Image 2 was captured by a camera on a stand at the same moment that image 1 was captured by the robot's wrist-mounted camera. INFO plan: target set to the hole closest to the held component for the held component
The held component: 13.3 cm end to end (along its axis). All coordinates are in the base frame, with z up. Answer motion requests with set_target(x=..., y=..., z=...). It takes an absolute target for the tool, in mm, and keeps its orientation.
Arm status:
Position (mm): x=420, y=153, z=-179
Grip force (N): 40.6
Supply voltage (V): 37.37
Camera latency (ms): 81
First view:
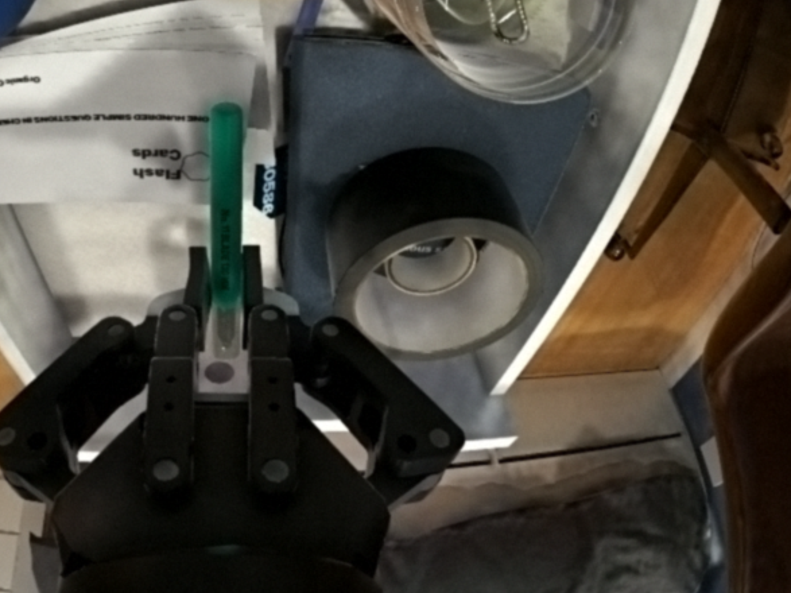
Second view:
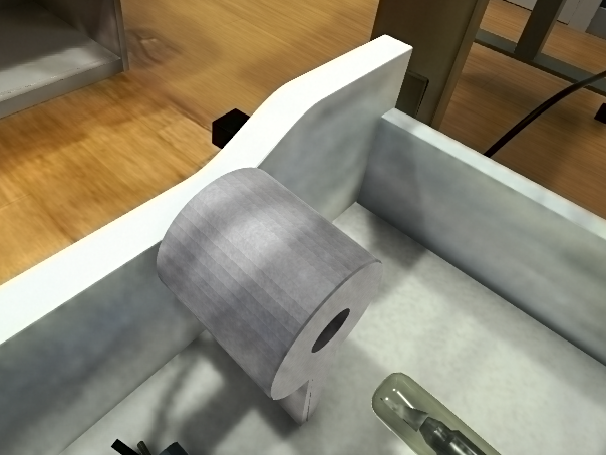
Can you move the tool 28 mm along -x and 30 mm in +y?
set_target(x=392, y=183, z=-179)
